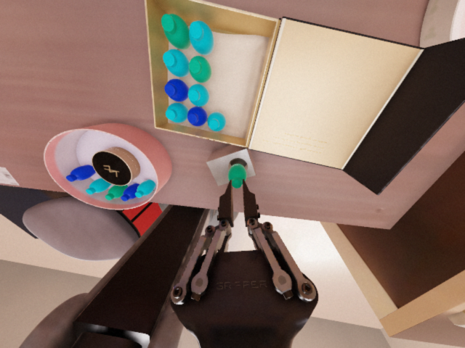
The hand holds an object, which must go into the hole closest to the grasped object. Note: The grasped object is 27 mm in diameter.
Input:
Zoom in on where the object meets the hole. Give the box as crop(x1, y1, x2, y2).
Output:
crop(180, 110, 280, 210)
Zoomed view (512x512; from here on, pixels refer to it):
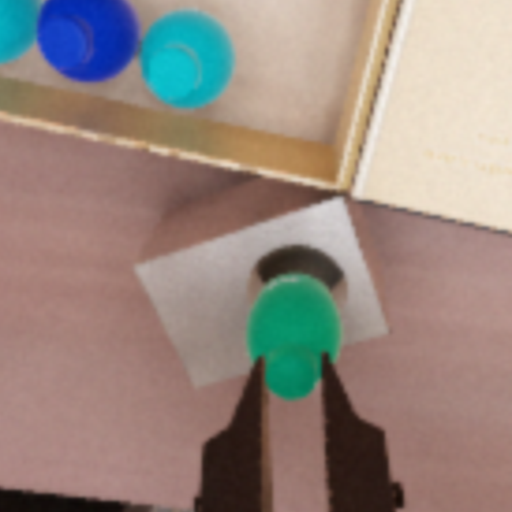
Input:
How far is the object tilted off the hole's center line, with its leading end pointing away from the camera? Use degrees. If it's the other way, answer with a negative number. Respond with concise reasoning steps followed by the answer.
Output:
Leading end at (295,306)
30 mm back along its center line: (292,357)
If it were straight, that would be at (289,358)
The difference has a component of 1.7 px toward the camera
At about 3.2 px/mm, that's 1.7 / 3.2 = 0.5 mm
Its tail end leans asin(0.5 / 30) = 1° that way, so its leading end points away from the camera
Final answer: 1
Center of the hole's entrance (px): (297,291)
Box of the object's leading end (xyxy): [257, 271, 334, 340]
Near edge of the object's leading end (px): (299,271)
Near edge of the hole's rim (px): (302,245)
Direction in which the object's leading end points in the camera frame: [0.06, -0.47, 0.88]
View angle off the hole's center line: 26°
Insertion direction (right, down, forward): [0.08, -0.48, 0.87]
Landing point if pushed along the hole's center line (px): (295,304)
